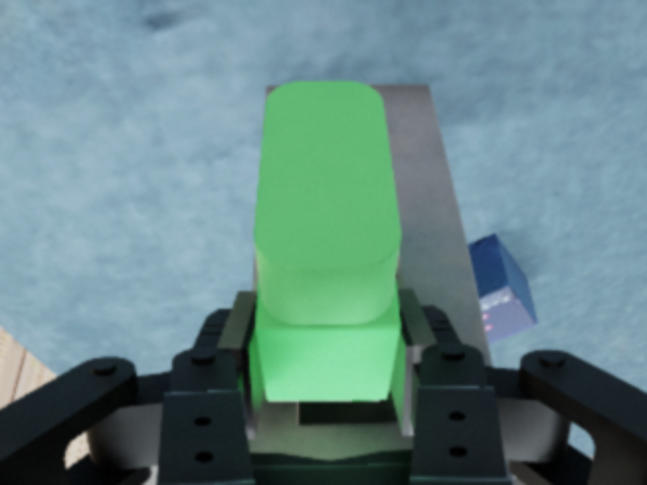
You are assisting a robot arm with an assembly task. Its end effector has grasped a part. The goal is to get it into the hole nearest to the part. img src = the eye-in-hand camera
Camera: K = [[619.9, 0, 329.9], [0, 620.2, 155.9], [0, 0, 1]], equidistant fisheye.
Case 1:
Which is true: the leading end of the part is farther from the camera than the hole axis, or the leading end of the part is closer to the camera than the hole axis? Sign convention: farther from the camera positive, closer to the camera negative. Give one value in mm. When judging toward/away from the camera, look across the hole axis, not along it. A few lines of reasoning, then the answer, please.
Leading end at [325, 303], hole at [352, 322]
Gap along the axis ≈ 4.8 mm
Pushed straight in, it lands at [325, 312]
Its miss has a component of 8.7 px farther from the camera
Scale that way ≈ 2.89 px/mm
Offset = 8.7 / 2.89 = 3.0 mm
=> +3.0

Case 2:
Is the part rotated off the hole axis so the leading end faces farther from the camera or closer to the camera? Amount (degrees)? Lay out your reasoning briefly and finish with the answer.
If it were straight, the part would be seen about 33° from end-on
It's seen about 34° from end-on
Its back end leans 34 - 33 = 1° farther from the camera, so its leading end points closer to the camera
=> 1° closer

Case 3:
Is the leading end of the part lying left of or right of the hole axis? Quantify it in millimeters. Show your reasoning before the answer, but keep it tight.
Leading end at [325, 303], hole at [352, 322]
Gap along the axis ≈ 4.8 mm
Pushed straight in, it lands at [325, 312]
Its miss has a component of 27.7 px left
Scale that way ≈ 3.44 px/mm
Offset = 27.7 / 3.44 = 8.1 mm
=> 8.1 mm left

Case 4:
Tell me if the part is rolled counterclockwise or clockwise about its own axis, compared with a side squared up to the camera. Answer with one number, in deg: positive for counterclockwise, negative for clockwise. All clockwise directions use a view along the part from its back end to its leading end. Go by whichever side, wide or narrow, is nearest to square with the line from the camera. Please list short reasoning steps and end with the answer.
Across its leading end, its midline runs from [270, 303] to [380, 302]
Square to the camera, that would run from [270, 302] to [380, 304]
So it's rolled about 2° counterclockwise
=> +2
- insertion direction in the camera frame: [-0.01, 0.73, 0.69]
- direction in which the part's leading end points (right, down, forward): [-0.02, 0.74, 0.67]
